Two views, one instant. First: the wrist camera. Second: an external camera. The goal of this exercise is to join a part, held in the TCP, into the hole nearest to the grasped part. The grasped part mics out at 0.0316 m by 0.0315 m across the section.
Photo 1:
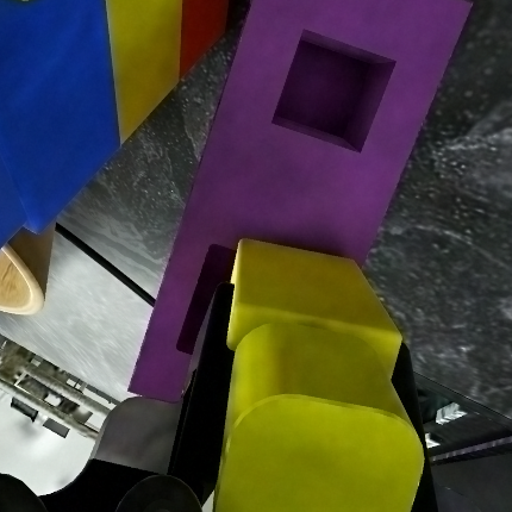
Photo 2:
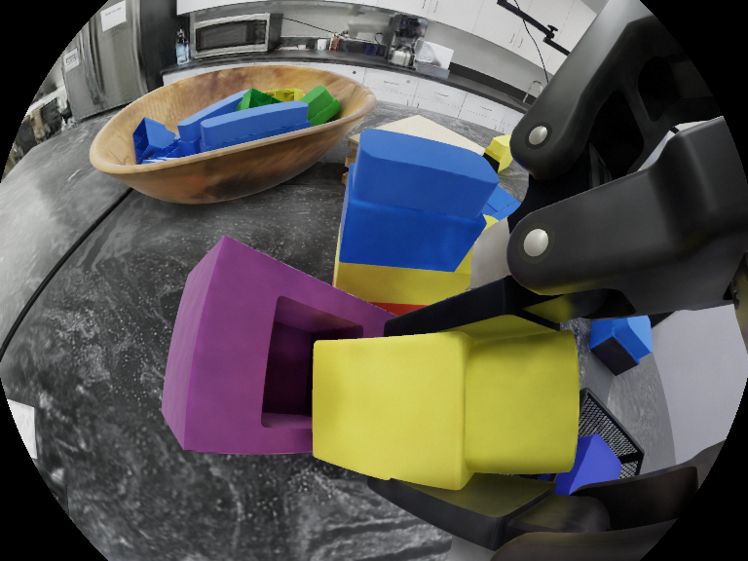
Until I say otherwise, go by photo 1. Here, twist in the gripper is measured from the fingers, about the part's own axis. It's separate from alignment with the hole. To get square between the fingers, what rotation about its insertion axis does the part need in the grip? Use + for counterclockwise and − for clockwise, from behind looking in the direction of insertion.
-9°
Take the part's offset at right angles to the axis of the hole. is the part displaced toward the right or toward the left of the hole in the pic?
toward the right
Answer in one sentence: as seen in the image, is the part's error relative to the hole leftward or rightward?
Its error is rightward.
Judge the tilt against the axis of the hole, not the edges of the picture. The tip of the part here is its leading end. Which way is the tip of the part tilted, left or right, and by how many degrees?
Left, 2 degrees
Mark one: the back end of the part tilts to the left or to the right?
right
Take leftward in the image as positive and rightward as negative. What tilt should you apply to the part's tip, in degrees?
-2°
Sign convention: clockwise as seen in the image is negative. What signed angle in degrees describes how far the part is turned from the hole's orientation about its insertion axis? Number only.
7
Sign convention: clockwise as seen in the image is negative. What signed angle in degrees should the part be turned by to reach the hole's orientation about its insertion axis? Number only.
-7
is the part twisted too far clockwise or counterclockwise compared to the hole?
counterclockwise
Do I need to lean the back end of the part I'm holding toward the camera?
No.
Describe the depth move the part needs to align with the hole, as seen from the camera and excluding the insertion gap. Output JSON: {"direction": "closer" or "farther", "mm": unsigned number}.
{"direction": "farther", "mm": 6.5}
